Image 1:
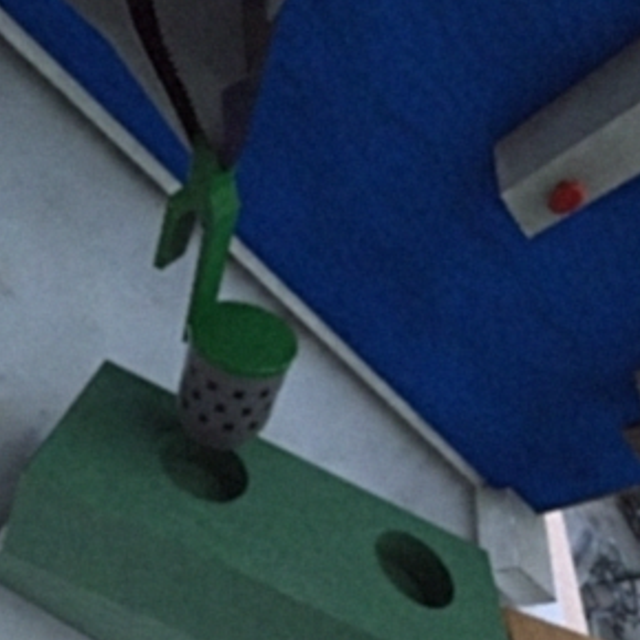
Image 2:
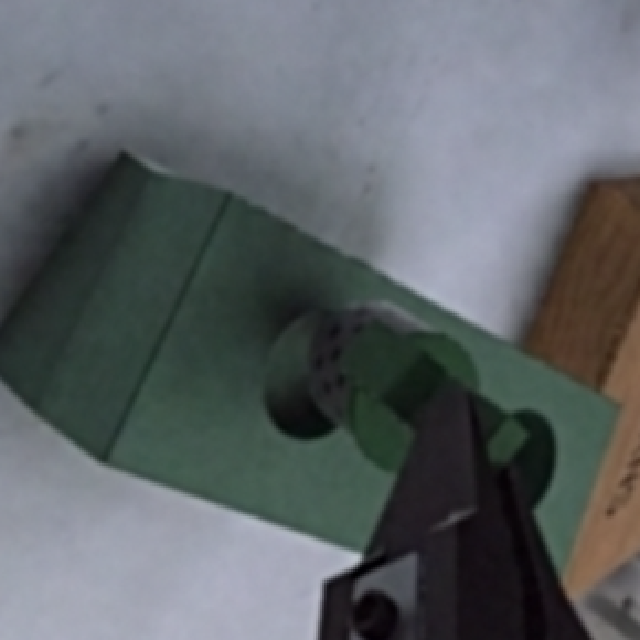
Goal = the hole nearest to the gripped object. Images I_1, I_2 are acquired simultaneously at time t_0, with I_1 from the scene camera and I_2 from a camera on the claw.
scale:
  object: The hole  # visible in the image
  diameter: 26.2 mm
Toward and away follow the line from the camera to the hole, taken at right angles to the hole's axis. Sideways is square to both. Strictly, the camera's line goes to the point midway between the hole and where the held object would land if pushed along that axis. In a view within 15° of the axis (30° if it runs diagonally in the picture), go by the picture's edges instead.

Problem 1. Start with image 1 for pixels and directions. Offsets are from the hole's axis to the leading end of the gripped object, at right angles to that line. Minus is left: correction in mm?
2.3 mm

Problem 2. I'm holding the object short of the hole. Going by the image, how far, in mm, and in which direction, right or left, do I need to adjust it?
2.3 mm, right

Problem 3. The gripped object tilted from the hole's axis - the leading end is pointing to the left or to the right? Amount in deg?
9° right

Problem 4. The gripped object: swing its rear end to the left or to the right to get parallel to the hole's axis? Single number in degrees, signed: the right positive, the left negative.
9

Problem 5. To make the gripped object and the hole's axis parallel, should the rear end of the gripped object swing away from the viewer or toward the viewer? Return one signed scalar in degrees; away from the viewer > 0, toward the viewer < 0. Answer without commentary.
9

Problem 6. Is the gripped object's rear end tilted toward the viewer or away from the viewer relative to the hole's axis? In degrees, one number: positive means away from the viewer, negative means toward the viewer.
-9

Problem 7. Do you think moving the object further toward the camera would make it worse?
No
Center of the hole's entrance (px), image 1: (204, 464)
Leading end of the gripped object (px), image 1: (218, 421)
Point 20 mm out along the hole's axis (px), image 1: (237, 407)
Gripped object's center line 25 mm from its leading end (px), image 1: (241, 342)
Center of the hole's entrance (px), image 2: (317, 375)
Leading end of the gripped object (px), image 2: (354, 353)
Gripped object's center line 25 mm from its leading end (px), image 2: (412, 399)
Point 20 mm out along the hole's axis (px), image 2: (379, 403)
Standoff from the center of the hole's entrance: 9.8 mm
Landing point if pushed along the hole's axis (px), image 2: (325, 341)
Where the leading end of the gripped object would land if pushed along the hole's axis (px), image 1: (203, 447)
